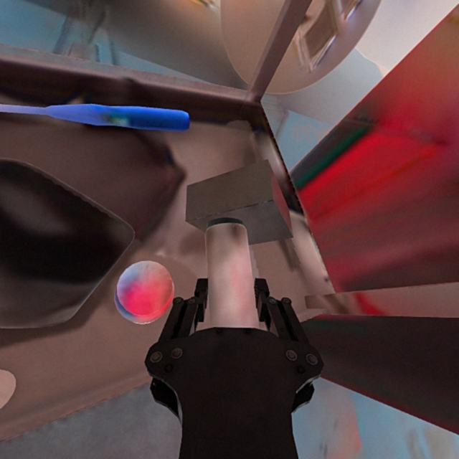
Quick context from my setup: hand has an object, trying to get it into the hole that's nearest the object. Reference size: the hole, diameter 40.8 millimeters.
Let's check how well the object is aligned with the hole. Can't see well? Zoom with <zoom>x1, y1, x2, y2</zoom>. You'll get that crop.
<zoom>140, 200, 360, 420</zoom>
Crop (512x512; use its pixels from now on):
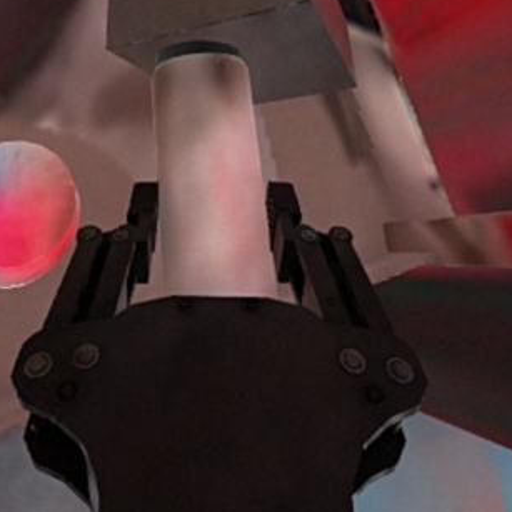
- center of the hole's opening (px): (198, 59)
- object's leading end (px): (199, 67)
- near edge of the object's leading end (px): (198, 52)
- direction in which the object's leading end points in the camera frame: [-0.10, -0.95, 0.28]
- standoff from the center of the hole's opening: 12.9 mm
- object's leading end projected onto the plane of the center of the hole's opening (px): (198, 38)
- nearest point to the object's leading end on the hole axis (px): (199, 85)
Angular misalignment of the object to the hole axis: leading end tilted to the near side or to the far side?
near side
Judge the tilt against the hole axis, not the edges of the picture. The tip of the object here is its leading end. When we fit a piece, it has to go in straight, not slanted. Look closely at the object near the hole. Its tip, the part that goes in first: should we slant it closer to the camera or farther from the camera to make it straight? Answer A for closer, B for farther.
B
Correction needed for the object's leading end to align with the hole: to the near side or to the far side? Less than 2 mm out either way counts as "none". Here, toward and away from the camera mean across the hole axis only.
far side
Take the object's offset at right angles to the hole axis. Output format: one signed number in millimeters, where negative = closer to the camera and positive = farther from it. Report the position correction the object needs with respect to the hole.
22.5
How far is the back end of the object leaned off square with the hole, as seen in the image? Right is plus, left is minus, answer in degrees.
3°
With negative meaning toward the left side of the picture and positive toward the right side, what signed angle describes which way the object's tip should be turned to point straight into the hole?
+3°
